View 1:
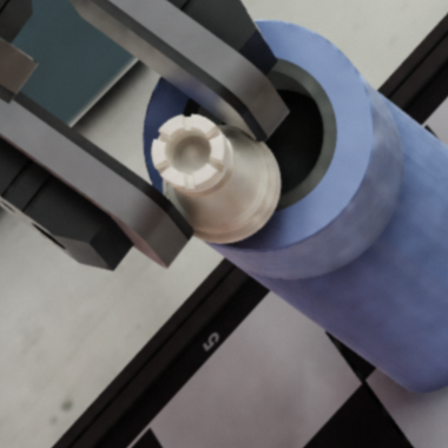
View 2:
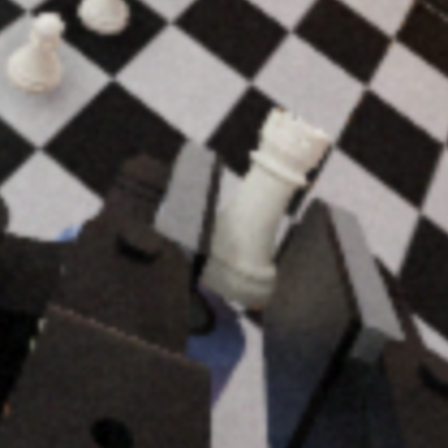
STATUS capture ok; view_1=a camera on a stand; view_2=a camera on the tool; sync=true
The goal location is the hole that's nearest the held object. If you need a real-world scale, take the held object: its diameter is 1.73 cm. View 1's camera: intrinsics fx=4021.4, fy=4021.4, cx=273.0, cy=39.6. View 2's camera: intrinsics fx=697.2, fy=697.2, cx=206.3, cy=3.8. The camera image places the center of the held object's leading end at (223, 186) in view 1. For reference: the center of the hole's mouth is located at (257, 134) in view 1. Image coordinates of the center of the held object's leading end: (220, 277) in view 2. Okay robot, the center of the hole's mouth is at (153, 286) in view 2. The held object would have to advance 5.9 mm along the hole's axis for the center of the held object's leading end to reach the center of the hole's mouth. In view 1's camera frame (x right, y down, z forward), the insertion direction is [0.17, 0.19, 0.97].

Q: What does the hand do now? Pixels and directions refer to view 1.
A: Move the held object 4.1 mm to the right and 8.5 mm toward the top of the picture. Then push it straight in.
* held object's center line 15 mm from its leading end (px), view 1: (205, 167)
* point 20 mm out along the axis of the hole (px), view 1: (233, 111)
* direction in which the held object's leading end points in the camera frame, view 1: [0.16, 0.21, 0.96]
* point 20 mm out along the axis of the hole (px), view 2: (213, 178)
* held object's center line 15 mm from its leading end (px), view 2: (263, 197)
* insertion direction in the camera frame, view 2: [-0.49, 0.87, 0.00]
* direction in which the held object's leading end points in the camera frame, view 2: [-0.47, 0.88, 0.00]
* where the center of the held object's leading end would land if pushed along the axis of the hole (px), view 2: (203, 308)
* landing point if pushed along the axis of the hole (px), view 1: (230, 192)
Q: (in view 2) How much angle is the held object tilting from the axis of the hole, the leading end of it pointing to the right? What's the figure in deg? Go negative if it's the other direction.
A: 1
